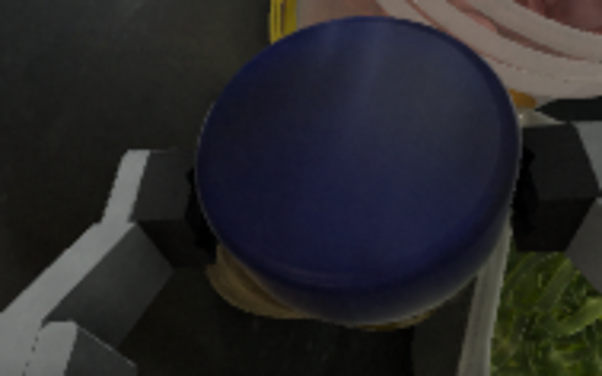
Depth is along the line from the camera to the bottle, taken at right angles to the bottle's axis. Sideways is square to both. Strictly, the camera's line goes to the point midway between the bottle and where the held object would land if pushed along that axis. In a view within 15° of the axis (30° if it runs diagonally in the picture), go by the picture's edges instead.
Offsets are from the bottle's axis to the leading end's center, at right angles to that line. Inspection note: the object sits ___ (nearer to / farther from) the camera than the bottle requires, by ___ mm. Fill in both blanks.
Nearer to, 15.5 mm
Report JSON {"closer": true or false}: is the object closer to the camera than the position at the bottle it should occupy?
{"closer": true}
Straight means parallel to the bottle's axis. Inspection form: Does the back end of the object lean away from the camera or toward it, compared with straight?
The back end leans 15° toward the camera.
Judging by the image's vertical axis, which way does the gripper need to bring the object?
Down
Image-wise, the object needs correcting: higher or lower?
Lower
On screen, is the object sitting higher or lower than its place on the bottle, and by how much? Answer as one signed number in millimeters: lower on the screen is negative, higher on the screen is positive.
+10.5 mm
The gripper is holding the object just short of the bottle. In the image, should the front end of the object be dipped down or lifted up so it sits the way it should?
up
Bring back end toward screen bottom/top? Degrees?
Toward screen bottom, 25°
